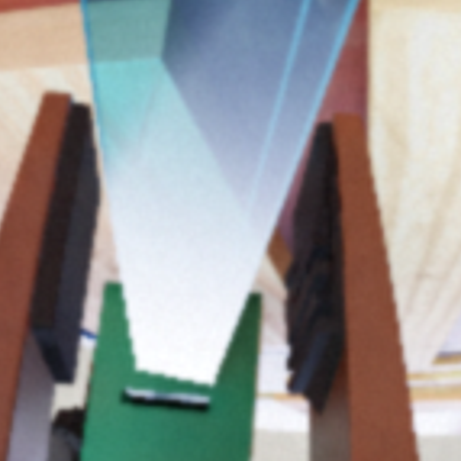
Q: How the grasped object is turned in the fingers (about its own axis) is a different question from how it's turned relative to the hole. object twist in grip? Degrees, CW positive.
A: +8°
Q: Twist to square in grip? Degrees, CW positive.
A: -8°
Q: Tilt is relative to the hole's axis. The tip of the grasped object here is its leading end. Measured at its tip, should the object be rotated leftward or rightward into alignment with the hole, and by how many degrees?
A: Rightward, 8°
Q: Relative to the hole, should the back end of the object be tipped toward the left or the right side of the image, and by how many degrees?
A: Toward the left side, 8 degrees
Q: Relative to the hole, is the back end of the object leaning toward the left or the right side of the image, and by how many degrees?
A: Toward the right side, 8 degrees
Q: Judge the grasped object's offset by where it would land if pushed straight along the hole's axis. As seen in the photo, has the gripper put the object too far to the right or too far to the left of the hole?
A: It has put it too far to the right.
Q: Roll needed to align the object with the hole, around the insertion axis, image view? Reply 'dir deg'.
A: ccw 6
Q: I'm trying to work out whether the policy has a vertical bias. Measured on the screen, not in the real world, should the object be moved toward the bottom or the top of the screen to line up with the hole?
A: Bottom
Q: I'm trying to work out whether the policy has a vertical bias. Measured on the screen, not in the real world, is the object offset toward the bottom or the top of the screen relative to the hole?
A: Top
